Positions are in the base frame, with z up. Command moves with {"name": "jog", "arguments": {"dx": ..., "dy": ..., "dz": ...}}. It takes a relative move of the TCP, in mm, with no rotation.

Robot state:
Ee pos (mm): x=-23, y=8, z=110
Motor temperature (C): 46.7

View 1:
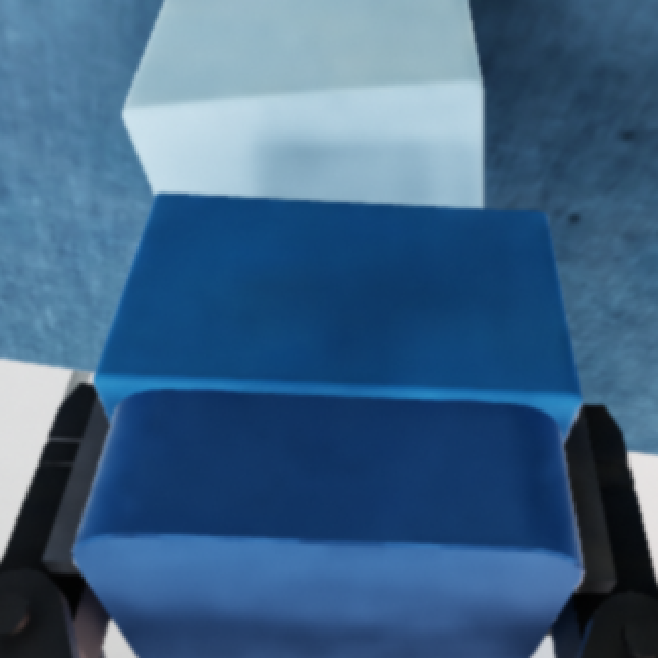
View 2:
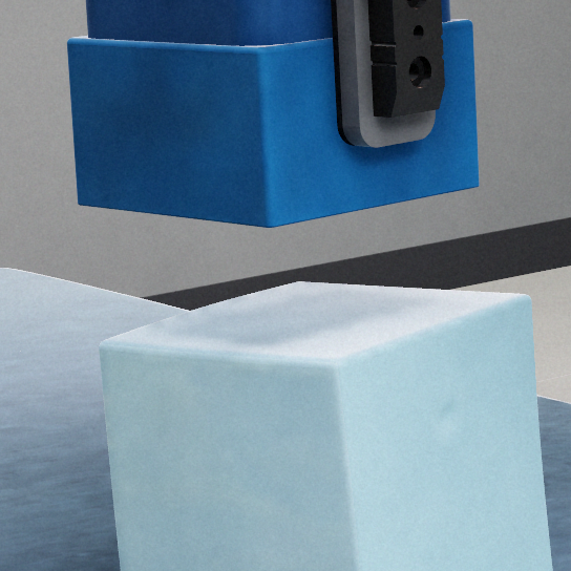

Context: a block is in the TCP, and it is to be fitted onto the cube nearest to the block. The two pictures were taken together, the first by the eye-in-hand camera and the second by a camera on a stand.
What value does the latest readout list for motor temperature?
46.7 C
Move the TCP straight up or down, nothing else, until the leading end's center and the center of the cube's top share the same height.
{"name": "jog", "arguments": {"dx": 0, "dy": 0, "dz": -26}}
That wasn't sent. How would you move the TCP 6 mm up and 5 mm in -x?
{"name": "jog", "arguments": {"dx": -5, "dy": 0, "dz": 6}}
